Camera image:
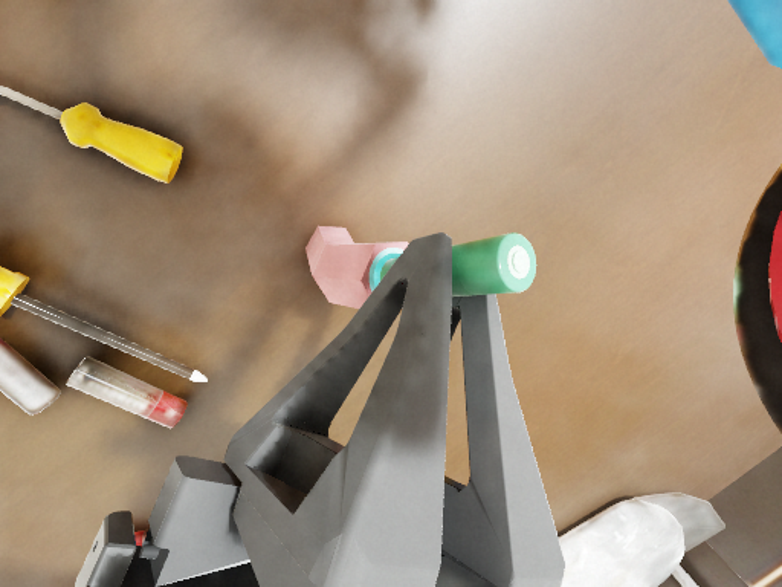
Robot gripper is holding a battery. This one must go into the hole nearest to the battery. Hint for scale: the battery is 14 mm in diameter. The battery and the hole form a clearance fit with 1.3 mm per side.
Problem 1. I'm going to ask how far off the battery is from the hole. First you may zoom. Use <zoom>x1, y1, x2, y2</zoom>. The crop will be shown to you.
<zoom>330, 190, 520, 380</zoom>
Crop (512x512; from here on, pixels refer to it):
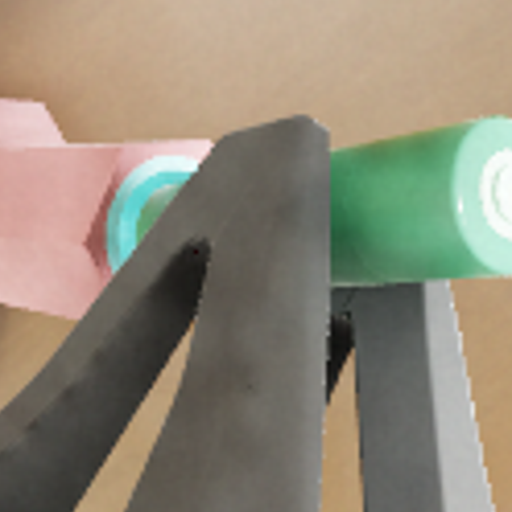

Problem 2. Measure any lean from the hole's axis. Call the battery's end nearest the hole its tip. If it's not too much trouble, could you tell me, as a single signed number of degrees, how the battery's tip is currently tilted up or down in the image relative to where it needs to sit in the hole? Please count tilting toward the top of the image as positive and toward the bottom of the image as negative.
-7.6°

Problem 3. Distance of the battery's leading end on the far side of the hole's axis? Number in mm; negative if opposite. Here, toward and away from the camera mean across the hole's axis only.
-2.5

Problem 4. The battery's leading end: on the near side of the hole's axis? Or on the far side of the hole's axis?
Near side

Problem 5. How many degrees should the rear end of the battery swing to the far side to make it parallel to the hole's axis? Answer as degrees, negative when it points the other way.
0.9

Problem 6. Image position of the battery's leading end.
(180, 240)

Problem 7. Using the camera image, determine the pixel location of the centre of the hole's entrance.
(173, 234)

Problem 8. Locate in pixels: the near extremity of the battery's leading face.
(131, 236)

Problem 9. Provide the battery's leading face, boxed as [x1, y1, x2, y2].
[132, 183, 225, 297]

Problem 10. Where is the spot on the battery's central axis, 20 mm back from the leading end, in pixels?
(287, 225)

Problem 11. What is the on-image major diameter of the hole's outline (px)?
129 px

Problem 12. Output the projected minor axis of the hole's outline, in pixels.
106 px

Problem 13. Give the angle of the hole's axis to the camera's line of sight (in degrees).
35.4 degrees

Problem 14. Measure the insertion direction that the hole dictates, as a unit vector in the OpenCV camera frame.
[-0.57, -0.08, 0.82]

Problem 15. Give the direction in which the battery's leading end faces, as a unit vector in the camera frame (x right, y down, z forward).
[-0.57, 0.05, 0.82]

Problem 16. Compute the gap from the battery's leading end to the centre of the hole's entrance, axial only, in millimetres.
5.1 mm

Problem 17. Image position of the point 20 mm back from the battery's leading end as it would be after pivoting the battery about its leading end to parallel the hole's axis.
(288, 250)

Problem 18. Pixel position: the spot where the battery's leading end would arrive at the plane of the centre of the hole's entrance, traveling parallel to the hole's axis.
(156, 238)
